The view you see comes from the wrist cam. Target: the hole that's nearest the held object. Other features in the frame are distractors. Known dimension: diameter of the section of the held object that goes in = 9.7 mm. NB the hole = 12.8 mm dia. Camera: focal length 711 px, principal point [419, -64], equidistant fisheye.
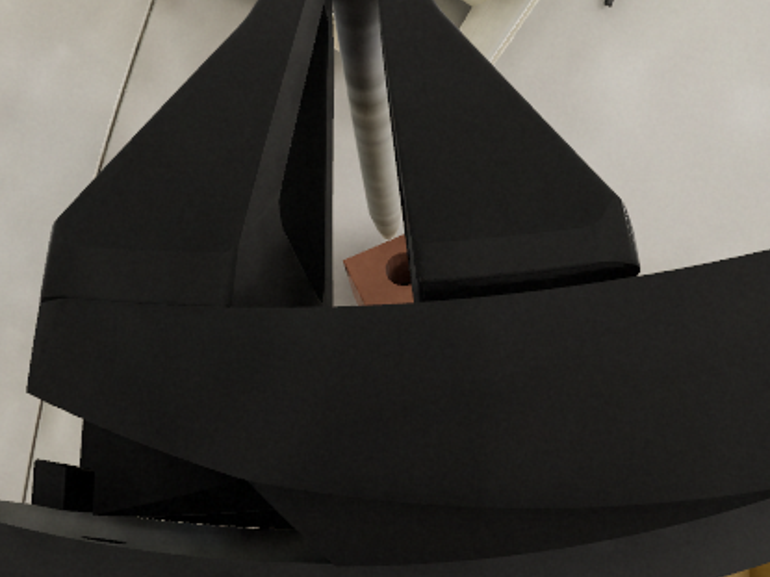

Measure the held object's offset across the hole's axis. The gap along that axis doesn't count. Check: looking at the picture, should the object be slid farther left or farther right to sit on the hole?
Farther right
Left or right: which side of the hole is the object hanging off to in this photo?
left
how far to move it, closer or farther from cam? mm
farther, 2 mm
